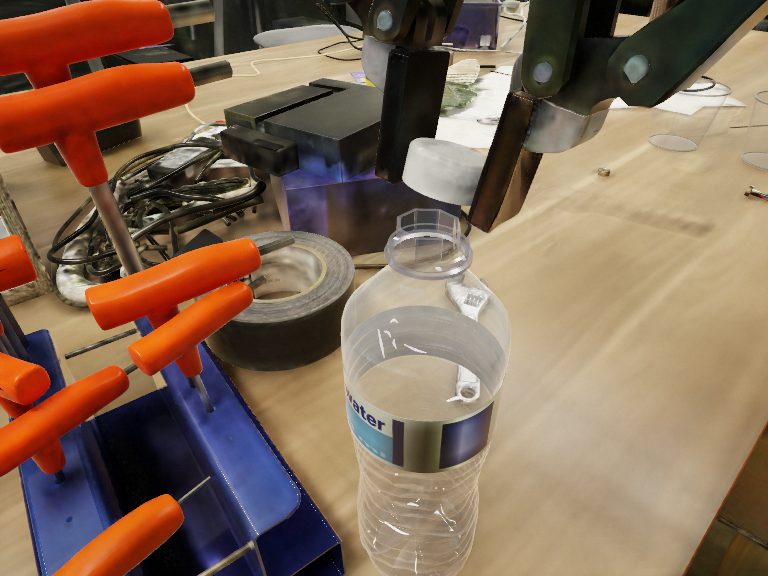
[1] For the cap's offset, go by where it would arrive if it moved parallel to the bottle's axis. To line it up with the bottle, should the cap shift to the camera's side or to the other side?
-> the other side
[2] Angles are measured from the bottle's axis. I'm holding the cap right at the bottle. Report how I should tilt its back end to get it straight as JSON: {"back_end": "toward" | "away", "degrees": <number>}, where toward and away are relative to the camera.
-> {"back_end": "toward", "degrees": 9}
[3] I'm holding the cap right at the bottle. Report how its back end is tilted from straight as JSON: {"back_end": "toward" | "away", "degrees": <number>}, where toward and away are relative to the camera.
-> {"back_end": "away", "degrees": 9}
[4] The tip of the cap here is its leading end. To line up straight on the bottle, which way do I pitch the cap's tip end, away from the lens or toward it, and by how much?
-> Away from the lens, 9°
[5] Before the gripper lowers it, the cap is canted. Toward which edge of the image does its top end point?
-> Right
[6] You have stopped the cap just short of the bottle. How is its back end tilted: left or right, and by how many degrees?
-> Right, 13°
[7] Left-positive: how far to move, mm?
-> 4 mm
